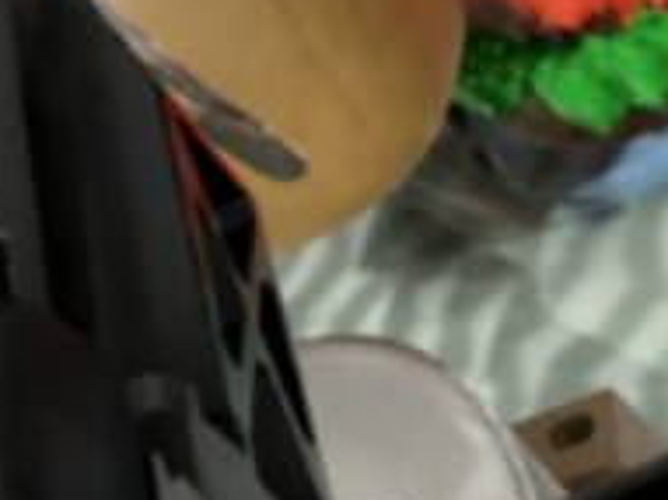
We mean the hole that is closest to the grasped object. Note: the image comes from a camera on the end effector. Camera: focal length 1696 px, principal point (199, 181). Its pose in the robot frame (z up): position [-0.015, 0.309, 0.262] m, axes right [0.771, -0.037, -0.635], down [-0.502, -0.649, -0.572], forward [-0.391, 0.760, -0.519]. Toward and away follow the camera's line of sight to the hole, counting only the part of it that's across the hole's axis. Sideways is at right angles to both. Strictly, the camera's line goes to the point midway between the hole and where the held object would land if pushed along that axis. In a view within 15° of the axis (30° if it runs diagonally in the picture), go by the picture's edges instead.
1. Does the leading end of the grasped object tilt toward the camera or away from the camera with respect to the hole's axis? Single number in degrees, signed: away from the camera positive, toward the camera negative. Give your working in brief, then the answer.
If it were straight, the grasped object would be seen about 56° from end-on
It's seen about 29° from end-on
Its tail end leans 56 - 29 = 27° toward the camera, so its leading end points away from the camera
So: 27
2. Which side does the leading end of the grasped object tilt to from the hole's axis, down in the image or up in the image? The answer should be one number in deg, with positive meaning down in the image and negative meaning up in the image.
-5
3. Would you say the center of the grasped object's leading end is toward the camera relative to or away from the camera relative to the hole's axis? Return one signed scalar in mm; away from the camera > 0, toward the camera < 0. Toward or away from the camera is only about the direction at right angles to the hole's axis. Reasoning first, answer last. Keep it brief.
Leading end at (297, 173), hole at (571, 432)
Gap along the axis ≈ 65.4 mm
Pushed straight in, it lands at (557, 420)
Its miss has a component of 18.3 px away from the camera
Scale that way ≈ 4.88 px/mm
Offset = 18.3 / 4.88 = 3.8 mm
So: 3.8
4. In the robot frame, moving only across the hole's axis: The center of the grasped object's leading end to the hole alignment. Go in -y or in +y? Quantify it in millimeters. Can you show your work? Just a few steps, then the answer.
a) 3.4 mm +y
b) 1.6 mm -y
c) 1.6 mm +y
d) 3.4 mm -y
Move down in the image ≈ -0.2 mm, along [-0.91, -0.41, 0.00]
Move away from the camera ≈ -3.8 mm, along [-0.41, 0.91, 0.00]
y: -0.2 × -0.41 + -3.8 × 0.91 = -3.4 mm
So: d
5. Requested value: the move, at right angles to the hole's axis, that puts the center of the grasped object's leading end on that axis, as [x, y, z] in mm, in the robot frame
[1.7, -3.4, 0.0]
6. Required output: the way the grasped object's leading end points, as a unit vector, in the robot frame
[-0.12, 0.46, -0.88]
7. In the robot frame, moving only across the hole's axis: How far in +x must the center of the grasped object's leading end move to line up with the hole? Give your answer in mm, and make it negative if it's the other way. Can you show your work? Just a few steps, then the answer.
Move down in the image ≈ -0.2 mm, along [-0.91, -0.41, 0.00]
Move away from the camera ≈ -3.8 mm, along [-0.41, 0.91, 0.00]
x: -0.2 × -0.91 + -3.8 × -0.41 = 1.7 mm
So: 1.7
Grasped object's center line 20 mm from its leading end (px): (231, 128)
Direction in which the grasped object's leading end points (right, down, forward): [0.45, 0.27, 0.85]
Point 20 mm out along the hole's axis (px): (499, 363)
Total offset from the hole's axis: 3.8 mm
